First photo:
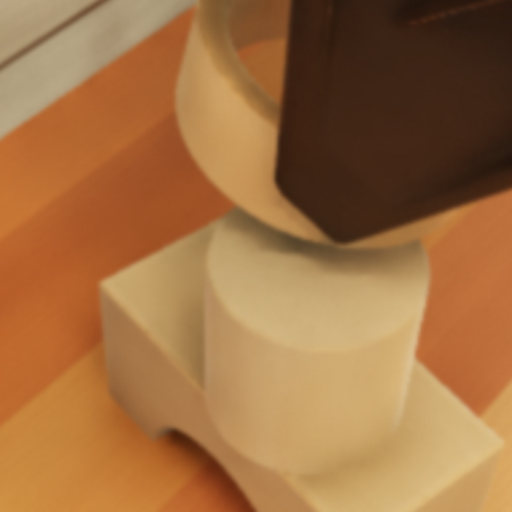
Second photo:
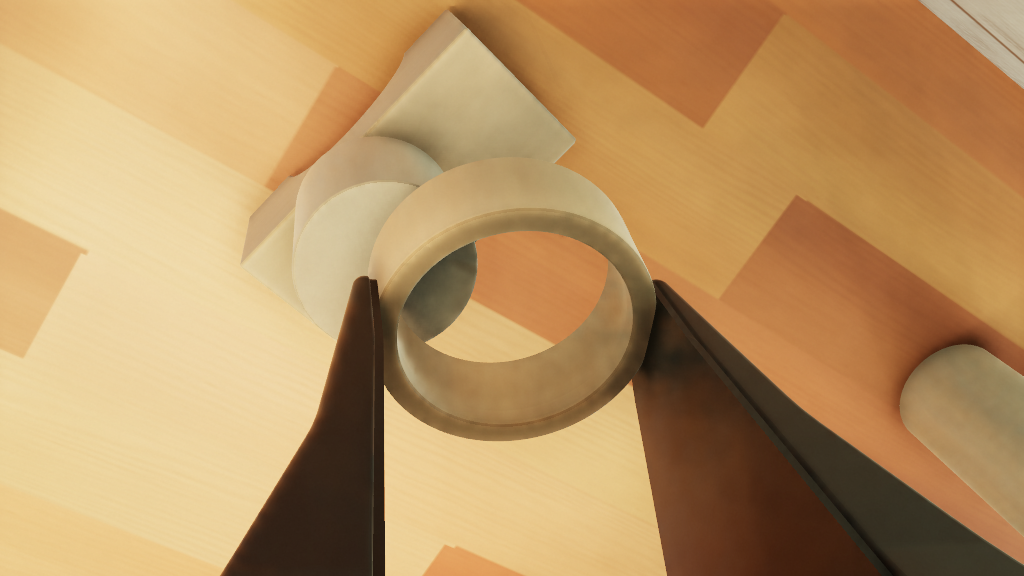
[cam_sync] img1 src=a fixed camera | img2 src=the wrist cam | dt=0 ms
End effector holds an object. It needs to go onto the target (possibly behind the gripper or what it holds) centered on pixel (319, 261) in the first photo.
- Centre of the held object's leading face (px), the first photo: (327, 129)
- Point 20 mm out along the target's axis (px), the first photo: (331, 144)
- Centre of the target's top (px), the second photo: (386, 269)
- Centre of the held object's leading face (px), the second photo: (501, 276)
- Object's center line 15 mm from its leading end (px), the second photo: (516, 334)
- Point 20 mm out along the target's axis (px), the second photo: (396, 323)
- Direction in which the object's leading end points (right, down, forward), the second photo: [-0.15, -0.55, 0.82]
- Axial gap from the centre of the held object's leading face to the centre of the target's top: 7 mm
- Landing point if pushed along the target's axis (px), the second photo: (493, 259)
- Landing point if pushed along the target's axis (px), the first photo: (323, 168)
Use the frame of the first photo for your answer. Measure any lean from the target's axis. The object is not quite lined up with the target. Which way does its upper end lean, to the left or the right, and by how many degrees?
To the right, 11.1°
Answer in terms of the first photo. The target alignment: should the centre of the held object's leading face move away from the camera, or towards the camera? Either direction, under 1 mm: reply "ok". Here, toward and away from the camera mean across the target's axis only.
Towards
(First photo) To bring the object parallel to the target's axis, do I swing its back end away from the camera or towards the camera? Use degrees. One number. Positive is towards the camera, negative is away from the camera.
-1.4
